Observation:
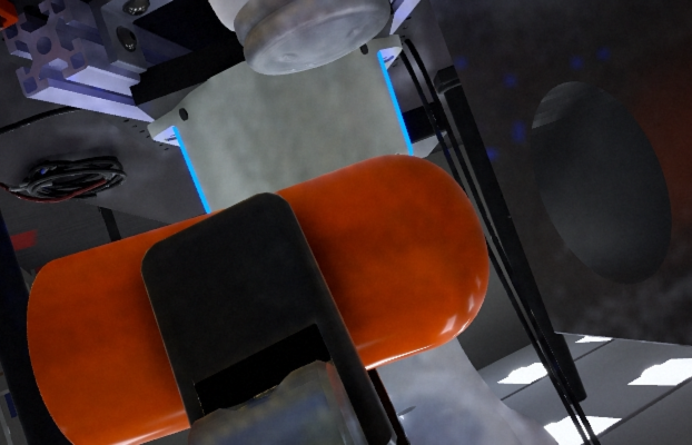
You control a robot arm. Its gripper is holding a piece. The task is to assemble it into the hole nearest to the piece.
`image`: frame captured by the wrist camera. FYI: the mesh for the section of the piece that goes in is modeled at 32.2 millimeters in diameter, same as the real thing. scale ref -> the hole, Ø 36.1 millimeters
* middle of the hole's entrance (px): (591, 184)
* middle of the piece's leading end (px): (479, 224)
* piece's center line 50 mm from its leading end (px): (186, 325)
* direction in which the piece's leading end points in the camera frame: [0.94, -0.33, -0.07]
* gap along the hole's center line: 22.6 mm
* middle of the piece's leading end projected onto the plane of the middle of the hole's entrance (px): (600, 179)
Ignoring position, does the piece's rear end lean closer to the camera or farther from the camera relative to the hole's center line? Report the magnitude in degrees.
farther, 15°
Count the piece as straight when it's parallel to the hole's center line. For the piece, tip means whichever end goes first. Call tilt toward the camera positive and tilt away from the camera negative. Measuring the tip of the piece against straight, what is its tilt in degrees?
+15°
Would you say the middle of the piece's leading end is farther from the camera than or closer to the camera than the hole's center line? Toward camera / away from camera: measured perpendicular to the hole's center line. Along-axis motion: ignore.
closer
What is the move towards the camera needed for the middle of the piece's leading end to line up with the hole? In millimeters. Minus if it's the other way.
-3.0
